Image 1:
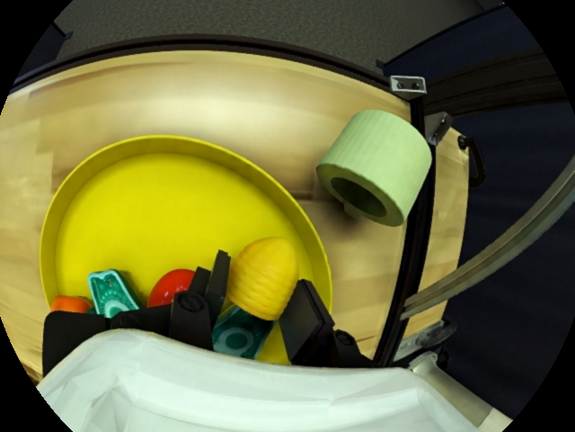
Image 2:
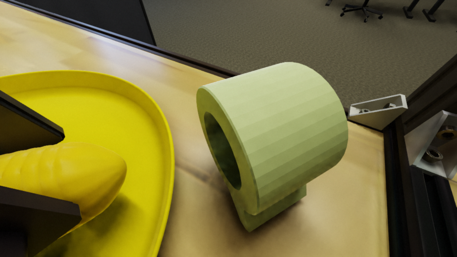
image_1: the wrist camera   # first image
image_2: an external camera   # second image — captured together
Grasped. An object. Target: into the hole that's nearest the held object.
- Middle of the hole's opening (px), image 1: (358, 198)
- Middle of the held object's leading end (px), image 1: (286, 239)
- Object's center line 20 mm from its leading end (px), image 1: (268, 268)
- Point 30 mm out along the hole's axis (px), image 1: (330, 240)
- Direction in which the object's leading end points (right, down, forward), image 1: [0.53, -0.84, 0.12]
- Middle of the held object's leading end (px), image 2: (125, 163)
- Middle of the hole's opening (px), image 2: (220, 150)
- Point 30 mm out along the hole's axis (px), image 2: (156, 178)
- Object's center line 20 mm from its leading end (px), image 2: (76, 181)
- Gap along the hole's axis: 43.8 mm
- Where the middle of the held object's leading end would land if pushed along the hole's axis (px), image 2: (205, 132)
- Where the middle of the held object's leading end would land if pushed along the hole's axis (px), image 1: (328, 177)

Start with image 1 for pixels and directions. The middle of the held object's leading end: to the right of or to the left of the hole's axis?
Left

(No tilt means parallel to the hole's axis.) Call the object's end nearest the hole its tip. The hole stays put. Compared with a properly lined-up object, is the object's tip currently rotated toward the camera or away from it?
The tip is rotated 3° away from the camera.

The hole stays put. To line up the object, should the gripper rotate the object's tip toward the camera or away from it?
Rotate the tip 3° toward the camera.

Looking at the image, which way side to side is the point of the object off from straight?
Left

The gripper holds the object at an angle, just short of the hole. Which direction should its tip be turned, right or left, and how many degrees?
Right, 3 degrees
